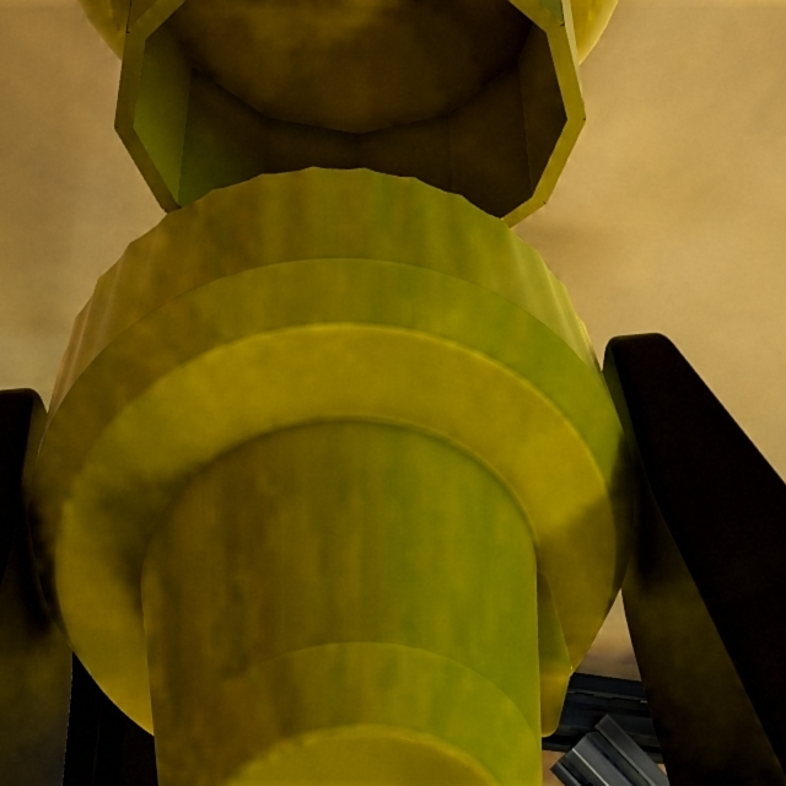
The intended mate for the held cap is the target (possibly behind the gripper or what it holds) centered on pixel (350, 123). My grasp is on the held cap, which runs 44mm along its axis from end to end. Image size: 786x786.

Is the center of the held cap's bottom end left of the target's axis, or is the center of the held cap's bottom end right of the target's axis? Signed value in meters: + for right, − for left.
-0.001

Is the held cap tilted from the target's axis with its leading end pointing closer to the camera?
No

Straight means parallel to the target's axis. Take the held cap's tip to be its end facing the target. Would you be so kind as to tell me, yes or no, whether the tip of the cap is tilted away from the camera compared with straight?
Yes

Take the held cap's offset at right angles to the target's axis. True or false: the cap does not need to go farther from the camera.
True

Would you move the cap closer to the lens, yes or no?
Yes

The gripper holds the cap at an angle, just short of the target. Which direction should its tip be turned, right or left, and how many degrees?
Right, 2.3 degrees

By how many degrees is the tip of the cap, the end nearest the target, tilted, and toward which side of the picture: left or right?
2.3° to the left

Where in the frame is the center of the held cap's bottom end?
(331, 420)

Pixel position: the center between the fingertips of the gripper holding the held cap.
(300, 404)

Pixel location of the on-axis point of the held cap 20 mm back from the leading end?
(340, 572)

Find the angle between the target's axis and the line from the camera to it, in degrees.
41.9

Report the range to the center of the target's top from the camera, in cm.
10.9 cm

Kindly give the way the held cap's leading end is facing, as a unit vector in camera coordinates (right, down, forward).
[-0.08, -0.47, 0.88]

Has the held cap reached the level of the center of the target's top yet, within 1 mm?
No

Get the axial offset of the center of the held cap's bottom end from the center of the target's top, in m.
0.017

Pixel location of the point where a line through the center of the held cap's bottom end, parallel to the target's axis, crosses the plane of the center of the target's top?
(333, 262)

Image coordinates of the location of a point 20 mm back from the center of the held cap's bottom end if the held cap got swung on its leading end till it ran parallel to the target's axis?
(327, 656)
